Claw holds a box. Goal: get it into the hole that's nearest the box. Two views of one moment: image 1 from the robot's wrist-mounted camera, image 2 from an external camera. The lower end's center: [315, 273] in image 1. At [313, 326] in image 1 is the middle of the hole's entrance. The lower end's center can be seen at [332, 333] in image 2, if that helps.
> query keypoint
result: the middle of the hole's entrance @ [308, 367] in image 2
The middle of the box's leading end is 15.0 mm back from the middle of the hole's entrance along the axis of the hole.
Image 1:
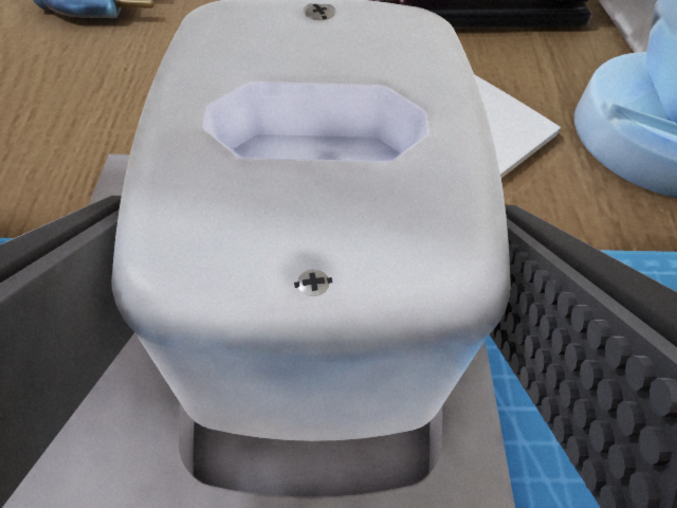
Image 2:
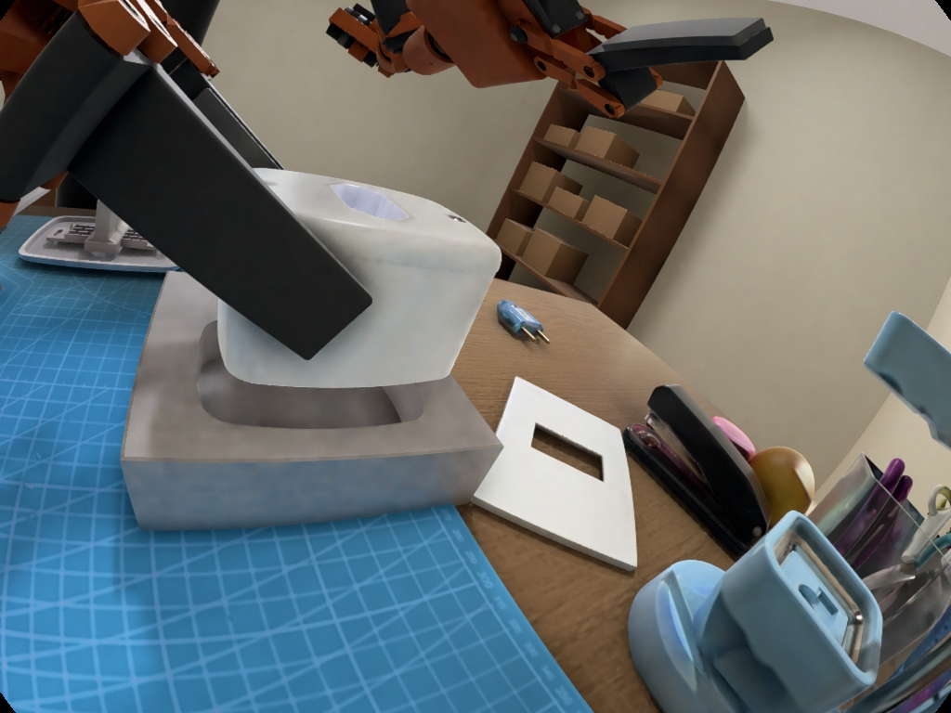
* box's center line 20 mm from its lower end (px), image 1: [316, 221]
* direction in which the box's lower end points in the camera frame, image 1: [-0.04, 0.58, 0.82]
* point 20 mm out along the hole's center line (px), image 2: [321, 318]
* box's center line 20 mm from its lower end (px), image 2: [344, 280]
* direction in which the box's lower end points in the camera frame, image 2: [-0.36, 0.81, 0.46]
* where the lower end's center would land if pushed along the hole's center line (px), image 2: [323, 368]
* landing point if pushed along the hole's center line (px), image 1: [315, 308]

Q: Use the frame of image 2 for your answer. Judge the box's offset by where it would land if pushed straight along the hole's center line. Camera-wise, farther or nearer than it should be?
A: Farther

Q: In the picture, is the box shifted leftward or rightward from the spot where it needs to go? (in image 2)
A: It's shifted rightward.

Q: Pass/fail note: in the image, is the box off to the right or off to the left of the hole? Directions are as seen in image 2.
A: Off to the right

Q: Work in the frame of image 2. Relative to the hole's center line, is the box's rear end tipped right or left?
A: left

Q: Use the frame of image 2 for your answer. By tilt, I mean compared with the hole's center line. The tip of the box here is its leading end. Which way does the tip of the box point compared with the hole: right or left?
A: Right

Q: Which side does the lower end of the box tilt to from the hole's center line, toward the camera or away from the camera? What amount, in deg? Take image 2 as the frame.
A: 2° away
